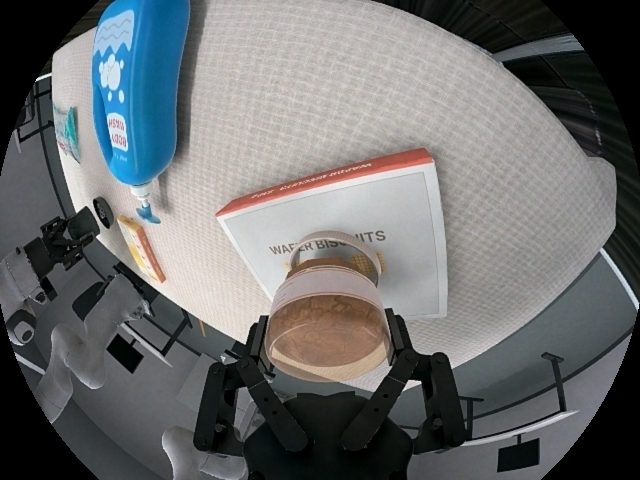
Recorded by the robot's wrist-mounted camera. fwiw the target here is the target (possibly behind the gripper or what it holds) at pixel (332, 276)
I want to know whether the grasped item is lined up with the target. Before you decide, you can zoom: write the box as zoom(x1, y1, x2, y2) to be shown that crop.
zoom(200, 180, 420, 400)
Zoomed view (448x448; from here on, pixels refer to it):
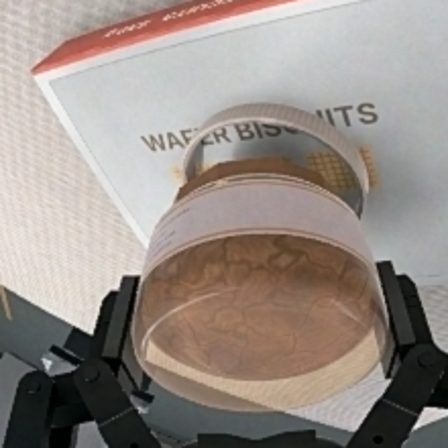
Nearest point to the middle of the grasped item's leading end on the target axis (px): (258, 227)

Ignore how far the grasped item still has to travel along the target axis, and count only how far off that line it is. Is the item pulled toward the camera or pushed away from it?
pushed

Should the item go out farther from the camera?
No
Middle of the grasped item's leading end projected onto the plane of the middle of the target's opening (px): (268, 201)

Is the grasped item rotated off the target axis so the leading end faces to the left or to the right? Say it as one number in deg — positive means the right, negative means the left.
-13

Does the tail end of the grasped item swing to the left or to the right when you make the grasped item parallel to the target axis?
Left

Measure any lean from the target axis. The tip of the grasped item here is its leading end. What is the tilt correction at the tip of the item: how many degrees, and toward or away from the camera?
11° toward the camera

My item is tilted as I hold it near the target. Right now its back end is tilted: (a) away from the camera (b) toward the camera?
b
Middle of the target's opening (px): (269, 195)
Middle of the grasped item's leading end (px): (257, 233)
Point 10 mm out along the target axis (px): (264, 212)
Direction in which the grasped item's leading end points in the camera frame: [0.01, -0.48, 0.88]
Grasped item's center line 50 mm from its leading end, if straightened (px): (220, 339)
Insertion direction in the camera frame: [0.27, -0.58, 0.77]
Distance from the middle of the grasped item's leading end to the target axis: 4 mm
